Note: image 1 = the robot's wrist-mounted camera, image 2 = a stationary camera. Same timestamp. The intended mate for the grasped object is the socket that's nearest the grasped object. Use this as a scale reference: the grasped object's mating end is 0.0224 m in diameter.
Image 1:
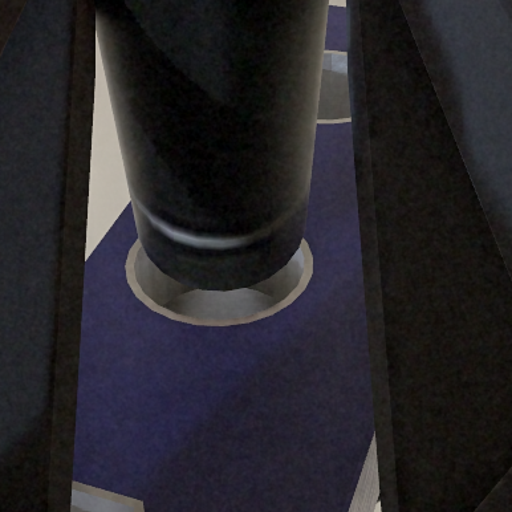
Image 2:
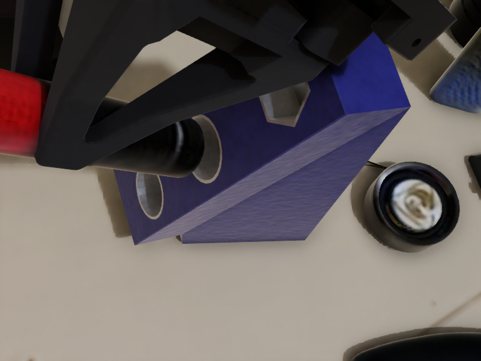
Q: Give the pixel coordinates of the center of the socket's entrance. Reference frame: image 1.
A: (219, 261)
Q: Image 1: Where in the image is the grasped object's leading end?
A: (221, 222)
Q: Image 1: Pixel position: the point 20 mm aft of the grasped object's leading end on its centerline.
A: (216, 130)
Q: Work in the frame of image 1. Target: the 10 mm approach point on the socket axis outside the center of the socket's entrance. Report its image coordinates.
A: (216, 203)
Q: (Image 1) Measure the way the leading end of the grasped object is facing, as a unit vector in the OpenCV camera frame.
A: [0.02, 0.43, 0.90]
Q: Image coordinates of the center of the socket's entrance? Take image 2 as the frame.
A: (202, 149)
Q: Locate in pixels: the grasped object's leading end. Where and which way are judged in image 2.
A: (184, 148)
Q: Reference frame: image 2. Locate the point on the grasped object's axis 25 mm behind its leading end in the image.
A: (133, 138)
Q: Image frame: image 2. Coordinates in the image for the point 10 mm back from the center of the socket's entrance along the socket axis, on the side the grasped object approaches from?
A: (179, 152)
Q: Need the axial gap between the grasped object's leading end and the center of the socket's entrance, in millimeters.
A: 8.1
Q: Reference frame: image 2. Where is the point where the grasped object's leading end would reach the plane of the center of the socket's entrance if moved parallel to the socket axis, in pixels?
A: (203, 145)
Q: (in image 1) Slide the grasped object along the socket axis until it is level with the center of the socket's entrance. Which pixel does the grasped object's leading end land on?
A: (222, 269)
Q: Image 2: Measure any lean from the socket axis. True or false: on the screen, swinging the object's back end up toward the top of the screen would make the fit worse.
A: True
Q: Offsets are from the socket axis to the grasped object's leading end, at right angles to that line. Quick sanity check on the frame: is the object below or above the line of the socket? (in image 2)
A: Above
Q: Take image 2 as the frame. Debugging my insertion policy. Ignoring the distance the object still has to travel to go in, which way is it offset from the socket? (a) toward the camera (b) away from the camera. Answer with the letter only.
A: a
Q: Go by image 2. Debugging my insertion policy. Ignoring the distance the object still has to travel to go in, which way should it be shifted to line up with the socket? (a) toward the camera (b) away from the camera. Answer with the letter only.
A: b
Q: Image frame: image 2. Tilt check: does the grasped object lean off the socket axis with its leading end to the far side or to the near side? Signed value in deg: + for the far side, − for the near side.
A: 18
